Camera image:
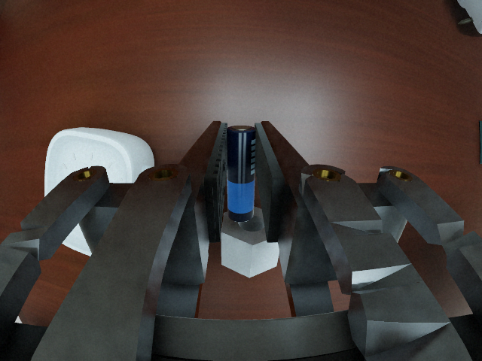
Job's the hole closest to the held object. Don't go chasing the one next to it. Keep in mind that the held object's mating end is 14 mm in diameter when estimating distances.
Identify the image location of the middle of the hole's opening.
(251, 223)

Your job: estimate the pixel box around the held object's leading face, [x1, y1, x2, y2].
[228, 211, 252, 224]

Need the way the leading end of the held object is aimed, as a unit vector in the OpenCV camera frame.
[-0.01, 0.90, 0.43]

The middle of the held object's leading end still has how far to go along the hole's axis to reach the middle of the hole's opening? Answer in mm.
3 mm

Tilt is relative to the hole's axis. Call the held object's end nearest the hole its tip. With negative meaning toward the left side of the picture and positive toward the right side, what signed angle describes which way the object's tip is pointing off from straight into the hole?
+2°

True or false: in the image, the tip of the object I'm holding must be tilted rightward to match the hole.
False

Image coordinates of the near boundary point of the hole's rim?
(251, 231)

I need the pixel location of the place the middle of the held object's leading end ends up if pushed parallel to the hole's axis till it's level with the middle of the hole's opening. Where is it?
(240, 222)

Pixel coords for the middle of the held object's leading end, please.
(240, 217)

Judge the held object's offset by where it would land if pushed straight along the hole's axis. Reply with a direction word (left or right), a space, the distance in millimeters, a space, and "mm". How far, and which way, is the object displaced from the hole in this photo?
left 6 mm

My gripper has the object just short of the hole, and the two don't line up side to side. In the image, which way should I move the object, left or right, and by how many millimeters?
Right, 6 mm
